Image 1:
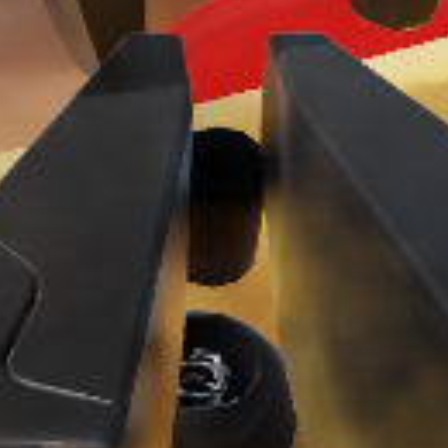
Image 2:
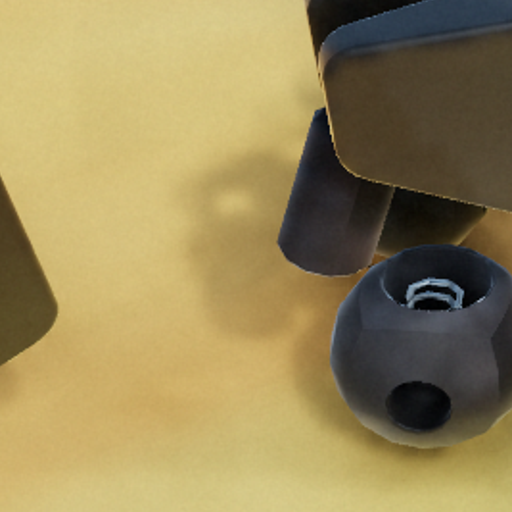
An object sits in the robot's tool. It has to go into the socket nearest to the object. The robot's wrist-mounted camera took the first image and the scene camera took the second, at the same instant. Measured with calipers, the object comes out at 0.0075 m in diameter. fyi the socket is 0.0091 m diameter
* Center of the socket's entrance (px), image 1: (201, 360)
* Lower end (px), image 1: (210, 250)
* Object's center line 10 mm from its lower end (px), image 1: (218, 183)
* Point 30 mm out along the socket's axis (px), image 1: (240, 63)
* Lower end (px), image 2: (324, 251)
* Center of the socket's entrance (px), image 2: (438, 277)
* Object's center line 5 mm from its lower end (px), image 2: (339, 202)
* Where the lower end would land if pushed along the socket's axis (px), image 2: (325, 284)
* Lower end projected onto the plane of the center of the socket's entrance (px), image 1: (206, 278)
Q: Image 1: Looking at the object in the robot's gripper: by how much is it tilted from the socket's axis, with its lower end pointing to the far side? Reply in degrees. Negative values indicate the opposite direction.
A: 14
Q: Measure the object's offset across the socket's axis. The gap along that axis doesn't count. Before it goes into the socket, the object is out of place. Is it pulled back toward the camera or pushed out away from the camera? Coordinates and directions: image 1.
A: Pushed out
